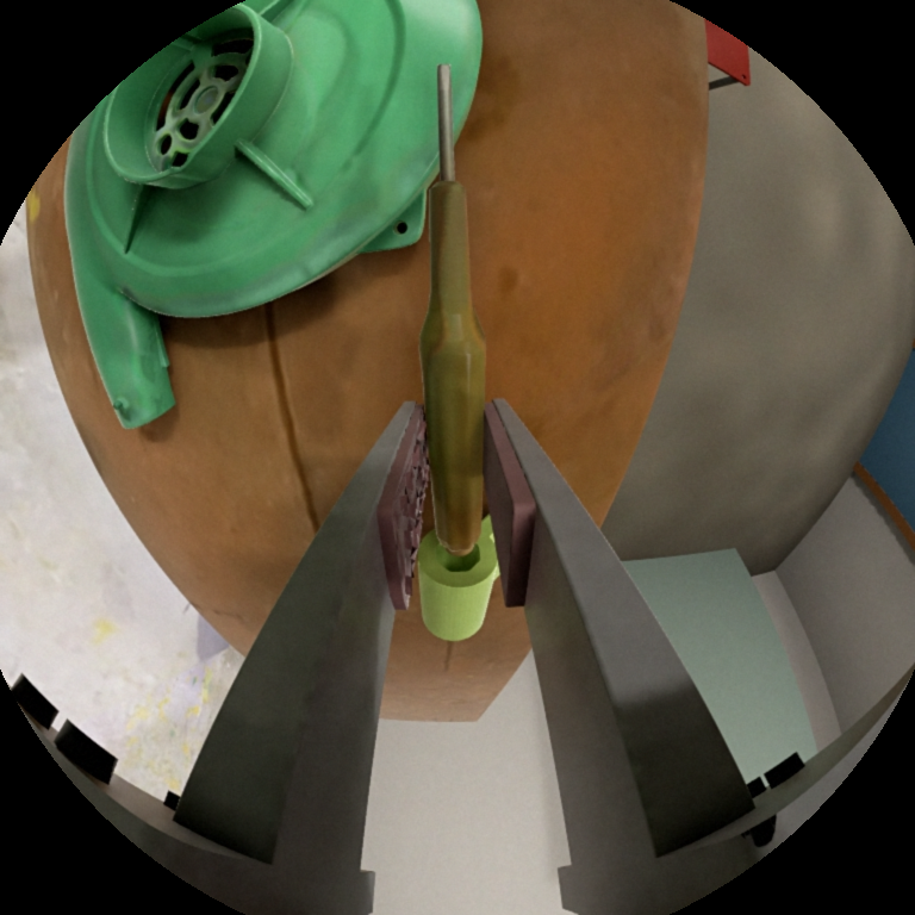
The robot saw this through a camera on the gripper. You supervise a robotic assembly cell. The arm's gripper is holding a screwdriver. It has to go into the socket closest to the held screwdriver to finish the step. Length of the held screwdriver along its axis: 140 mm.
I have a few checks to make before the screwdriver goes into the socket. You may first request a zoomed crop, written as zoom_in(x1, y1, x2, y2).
zoom_in(360, 400, 580, 620)
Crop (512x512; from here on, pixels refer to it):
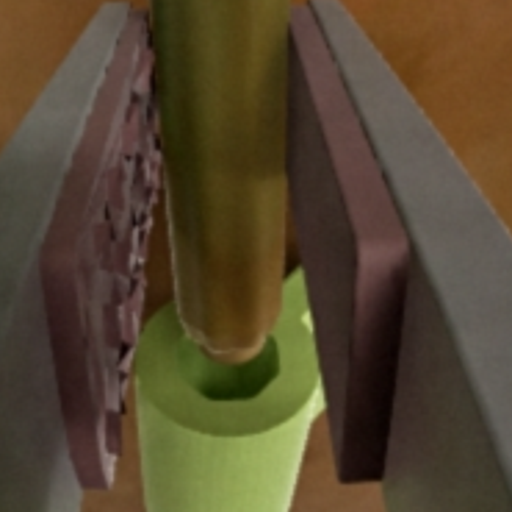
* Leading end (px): [230, 345]
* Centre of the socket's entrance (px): [227, 357]
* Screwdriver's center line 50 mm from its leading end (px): [220, 30]
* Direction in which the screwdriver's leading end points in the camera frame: [0.03, 0.84, 0.54]
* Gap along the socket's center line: 8 mm
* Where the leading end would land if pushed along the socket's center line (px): [228, 376]

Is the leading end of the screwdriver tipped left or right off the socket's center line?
Right

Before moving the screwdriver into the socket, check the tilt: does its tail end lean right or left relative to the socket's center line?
Left

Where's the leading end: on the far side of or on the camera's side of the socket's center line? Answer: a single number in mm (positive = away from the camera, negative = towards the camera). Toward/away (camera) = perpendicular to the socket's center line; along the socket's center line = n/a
-4

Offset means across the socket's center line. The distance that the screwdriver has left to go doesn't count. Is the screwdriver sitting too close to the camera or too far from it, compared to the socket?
Too close

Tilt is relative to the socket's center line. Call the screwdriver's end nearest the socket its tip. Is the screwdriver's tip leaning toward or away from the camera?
It's leaning toward the camera.

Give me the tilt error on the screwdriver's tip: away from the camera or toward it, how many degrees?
Toward the camera, 6.0°
